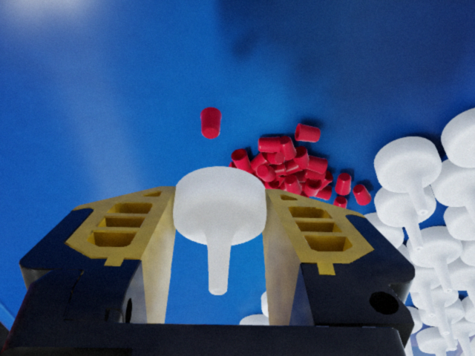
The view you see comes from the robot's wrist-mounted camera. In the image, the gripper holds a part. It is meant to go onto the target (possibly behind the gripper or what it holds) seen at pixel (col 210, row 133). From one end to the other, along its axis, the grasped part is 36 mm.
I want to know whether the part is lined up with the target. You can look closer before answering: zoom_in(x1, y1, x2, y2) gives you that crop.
zoom_in(90, 100, 300, 310)
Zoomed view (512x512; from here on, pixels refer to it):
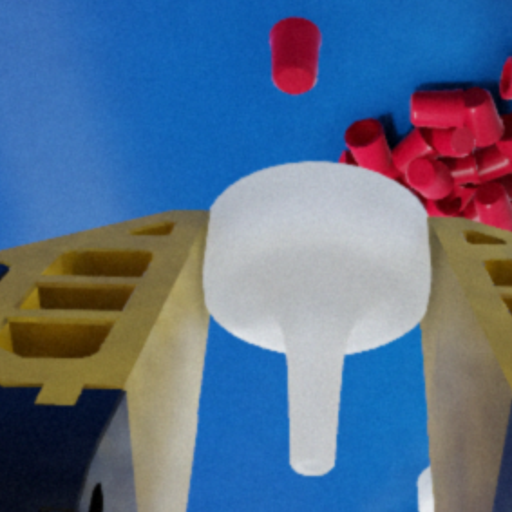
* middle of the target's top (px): (294,81)
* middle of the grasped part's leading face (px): (318,233)
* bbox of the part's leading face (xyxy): [204, 160, 430, 296]
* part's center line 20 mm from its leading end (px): (315,355)
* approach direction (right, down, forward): [-0.02, -0.75, 0.66]
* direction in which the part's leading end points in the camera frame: [0.00, -0.78, 0.63]
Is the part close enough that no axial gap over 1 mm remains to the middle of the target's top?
no
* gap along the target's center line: 29.1 mm
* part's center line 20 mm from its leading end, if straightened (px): (317,351)
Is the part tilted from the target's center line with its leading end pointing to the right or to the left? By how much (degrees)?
1 deg right
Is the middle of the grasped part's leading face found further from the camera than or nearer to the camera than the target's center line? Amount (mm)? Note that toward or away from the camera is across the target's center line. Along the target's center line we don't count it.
2.0 mm further
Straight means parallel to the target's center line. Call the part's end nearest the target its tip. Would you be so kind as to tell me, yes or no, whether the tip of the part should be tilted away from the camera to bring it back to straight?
Yes
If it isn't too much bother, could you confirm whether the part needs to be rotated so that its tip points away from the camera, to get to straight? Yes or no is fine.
Yes
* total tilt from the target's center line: 3 deg
